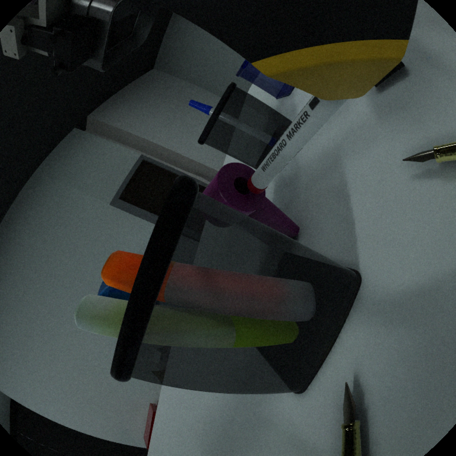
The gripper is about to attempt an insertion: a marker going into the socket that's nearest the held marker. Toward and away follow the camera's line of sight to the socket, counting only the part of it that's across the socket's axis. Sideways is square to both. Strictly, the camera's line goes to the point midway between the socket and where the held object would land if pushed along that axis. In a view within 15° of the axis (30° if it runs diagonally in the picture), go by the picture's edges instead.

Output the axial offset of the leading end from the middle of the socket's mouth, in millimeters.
6.0 mm

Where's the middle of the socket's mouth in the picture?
[242, 185]

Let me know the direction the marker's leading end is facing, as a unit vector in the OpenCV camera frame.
[-0.25, 0.26, 0.93]

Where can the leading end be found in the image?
[255, 185]

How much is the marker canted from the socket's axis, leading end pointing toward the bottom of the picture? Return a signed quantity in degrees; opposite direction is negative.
6

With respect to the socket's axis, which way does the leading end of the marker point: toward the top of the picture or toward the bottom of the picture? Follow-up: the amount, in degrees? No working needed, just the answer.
down, 6 degrees

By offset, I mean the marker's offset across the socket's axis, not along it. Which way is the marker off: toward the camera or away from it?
Away from the camera, 3.7 mm.

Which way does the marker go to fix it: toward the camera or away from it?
Toward the camera, 3.7 mm.

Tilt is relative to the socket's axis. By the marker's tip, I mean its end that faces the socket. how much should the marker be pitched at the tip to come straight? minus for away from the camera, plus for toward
+8°

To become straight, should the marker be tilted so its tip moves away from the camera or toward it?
It should be tilted so its tip moves toward the camera.

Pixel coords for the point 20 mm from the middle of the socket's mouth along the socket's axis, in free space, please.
[257, 171]

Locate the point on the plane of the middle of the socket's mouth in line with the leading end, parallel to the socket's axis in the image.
[251, 189]
